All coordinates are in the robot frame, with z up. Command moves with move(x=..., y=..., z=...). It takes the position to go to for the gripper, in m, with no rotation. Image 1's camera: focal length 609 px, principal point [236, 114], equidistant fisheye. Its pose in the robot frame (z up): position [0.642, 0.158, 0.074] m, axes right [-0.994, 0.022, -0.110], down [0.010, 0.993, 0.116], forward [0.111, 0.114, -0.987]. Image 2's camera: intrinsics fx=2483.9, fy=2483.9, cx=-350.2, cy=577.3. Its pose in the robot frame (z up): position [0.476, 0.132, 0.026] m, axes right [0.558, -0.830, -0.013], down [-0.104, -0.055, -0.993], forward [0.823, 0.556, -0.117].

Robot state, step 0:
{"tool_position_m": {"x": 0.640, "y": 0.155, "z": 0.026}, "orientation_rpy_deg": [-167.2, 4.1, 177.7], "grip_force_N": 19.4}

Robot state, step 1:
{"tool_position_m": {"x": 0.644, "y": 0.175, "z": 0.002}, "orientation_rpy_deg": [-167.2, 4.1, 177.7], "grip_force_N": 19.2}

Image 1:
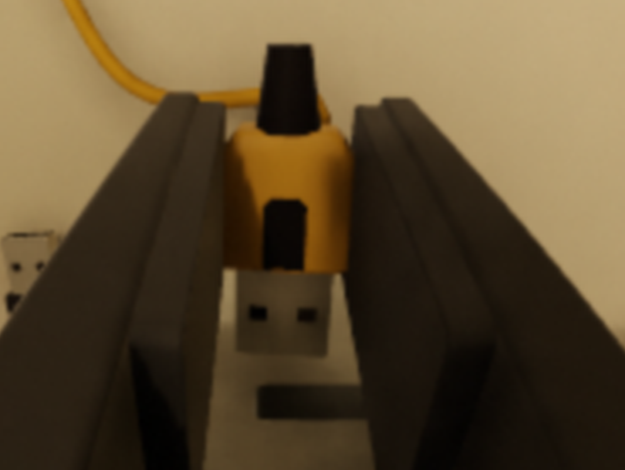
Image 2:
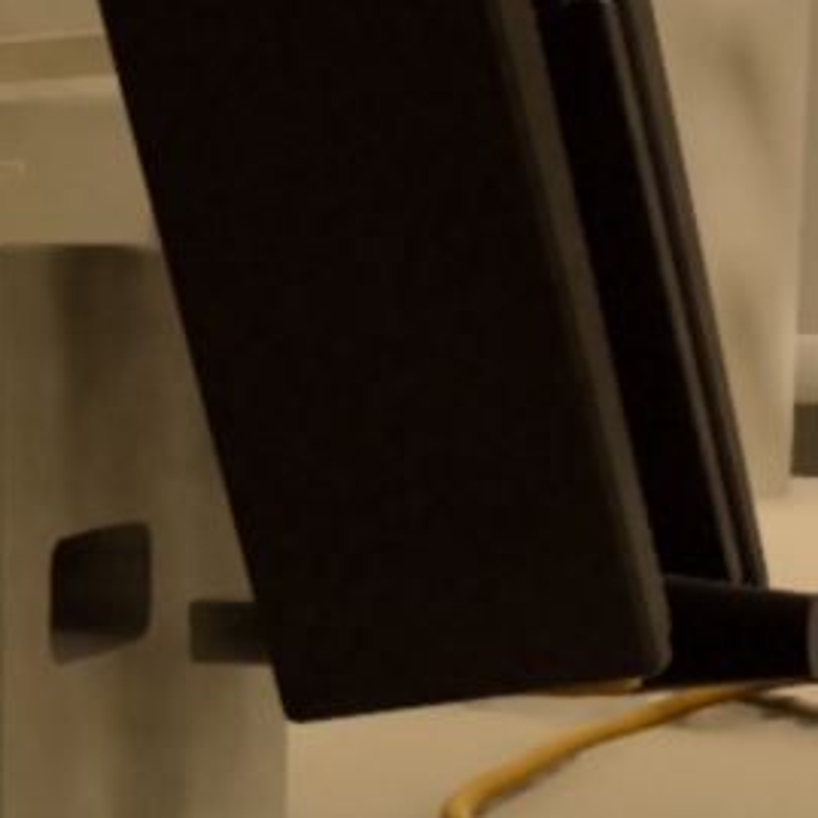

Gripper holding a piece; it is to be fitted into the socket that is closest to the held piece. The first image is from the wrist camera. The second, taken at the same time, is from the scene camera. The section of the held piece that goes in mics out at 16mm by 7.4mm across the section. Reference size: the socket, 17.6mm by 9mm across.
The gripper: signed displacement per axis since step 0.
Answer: {"x": 0.004, "y": 0.020, "z": -0.024}
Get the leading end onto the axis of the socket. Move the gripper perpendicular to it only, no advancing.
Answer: move(x=0.639, y=0.175, z=0.005)
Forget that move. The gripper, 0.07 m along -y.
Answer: move(x=0.644, y=0.105, z=0.002)
